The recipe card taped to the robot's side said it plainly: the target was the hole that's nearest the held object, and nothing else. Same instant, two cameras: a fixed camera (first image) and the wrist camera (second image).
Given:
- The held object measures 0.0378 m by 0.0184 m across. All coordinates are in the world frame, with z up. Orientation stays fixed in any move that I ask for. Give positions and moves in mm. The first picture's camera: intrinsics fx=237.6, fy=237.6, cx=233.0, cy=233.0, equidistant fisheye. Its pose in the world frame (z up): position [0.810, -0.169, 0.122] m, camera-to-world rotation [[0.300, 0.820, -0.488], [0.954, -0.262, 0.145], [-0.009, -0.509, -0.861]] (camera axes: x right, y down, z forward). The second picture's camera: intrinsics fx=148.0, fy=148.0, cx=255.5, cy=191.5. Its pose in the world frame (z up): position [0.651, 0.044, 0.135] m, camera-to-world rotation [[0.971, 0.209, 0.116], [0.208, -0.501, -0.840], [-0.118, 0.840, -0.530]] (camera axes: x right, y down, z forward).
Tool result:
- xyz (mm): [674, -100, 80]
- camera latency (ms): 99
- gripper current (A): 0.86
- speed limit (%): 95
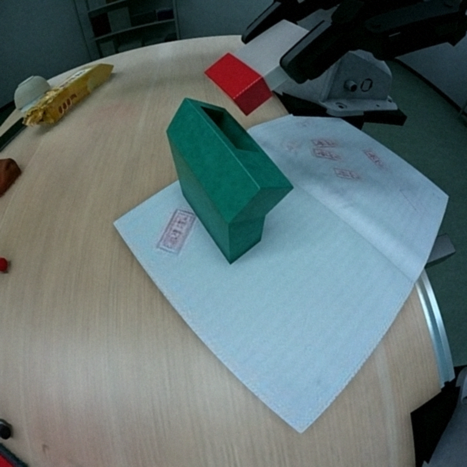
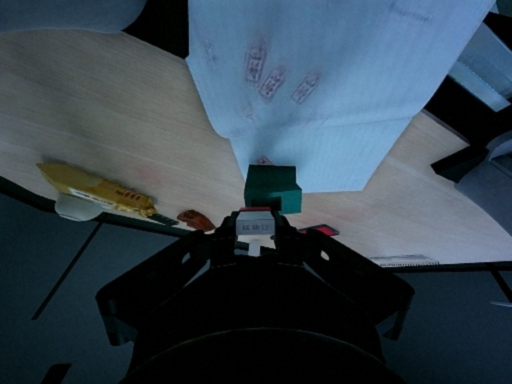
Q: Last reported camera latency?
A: 99 ms
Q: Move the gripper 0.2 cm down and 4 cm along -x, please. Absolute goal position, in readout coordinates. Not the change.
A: [634, -100, 78]
